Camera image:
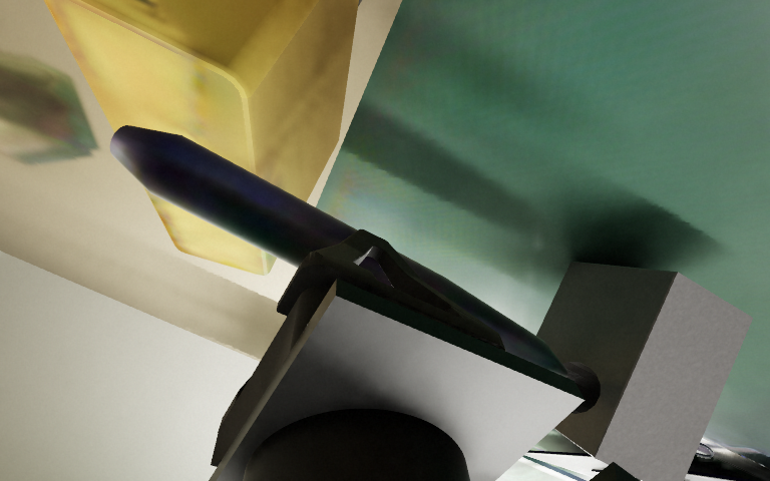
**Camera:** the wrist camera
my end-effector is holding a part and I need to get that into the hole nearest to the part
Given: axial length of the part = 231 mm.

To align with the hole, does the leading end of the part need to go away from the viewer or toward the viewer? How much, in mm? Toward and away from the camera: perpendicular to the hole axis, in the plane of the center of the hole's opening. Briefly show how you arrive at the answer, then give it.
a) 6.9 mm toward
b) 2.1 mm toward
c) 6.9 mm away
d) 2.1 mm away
Leading end at [562, 372], hole at [571, 386]
Gap along the axis ≈ 6.6 mm
Pushed straight in, it lands at [572, 377]
Its miss has a component of 2.9 px away from the viewer
Scale that way ≈ 1.37 px/mm
Offset = 2.9 / 1.37 = 2.1 mm
So: b
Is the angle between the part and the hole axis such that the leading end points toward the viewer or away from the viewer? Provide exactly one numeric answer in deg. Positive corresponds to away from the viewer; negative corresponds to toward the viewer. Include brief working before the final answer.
Leading end at [562, 372]
50 mm back along its center line: [481, 329]
If it were straight, that would be at [482, 330]
The difference has a component of 0.9 px away from the viewer
At about 0.97 px/mm, that's 0.9 / 0.97 = 0.9 mm
Its tail end leans asin(0.9 / 50) = 1° that way, so its leading end points toward the viewer
So: -1
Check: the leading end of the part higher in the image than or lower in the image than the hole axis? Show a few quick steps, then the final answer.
Leading end at [562, 372], hole at [571, 386]
Gap along the axis ≈ 6.6 mm
Pushed straight in, it lands at [572, 377]
Its miss has a component of 8.5 px toward the top of the picture
Scale that way ≈ 1.97 px/mm
Offset = 8.5 / 1.97 = 4.3 mm
So: Higher
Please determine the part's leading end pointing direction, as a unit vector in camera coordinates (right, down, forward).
[0.87, 0.47, 0.18]
